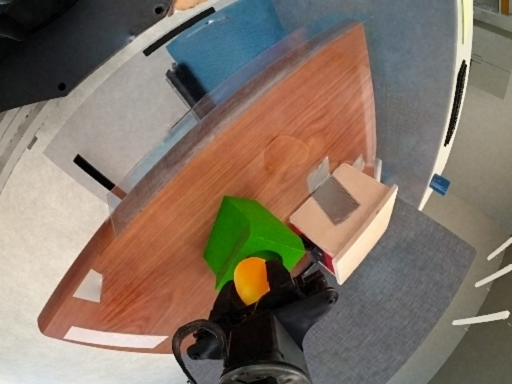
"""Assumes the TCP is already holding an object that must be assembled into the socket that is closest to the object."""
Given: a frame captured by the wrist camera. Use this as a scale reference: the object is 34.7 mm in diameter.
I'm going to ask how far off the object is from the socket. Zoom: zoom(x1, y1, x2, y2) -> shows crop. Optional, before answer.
zoom(180, 230, 320, 370)
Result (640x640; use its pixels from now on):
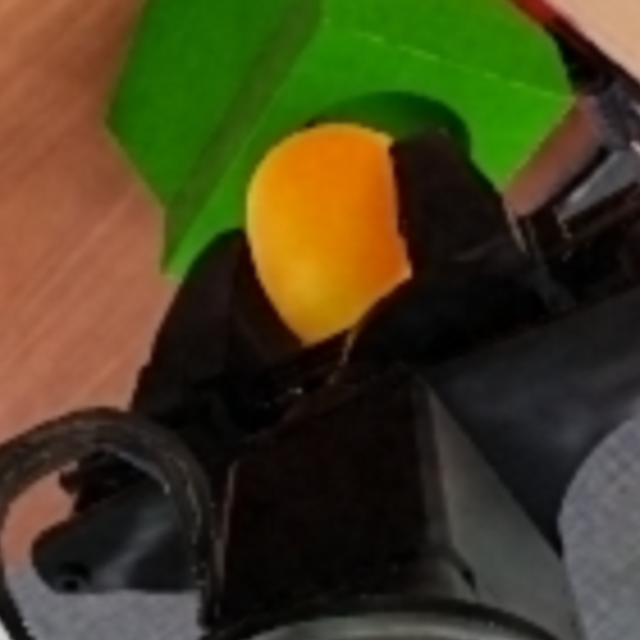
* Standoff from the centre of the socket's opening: 11.1 mm
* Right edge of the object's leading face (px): (429, 197)
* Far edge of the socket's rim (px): (386, 213)
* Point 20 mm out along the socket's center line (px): (392, 234)
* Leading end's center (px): (338, 206)

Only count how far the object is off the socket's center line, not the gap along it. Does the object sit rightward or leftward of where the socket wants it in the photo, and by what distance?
Leftward, 9.5 mm
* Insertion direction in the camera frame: [-0.07, -0.48, 0.87]
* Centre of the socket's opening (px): (382, 157)

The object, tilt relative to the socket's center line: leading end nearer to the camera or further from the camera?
Further

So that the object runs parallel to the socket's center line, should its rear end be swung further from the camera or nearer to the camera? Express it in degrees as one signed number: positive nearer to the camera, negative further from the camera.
-25.6
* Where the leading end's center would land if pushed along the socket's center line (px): (335, 164)
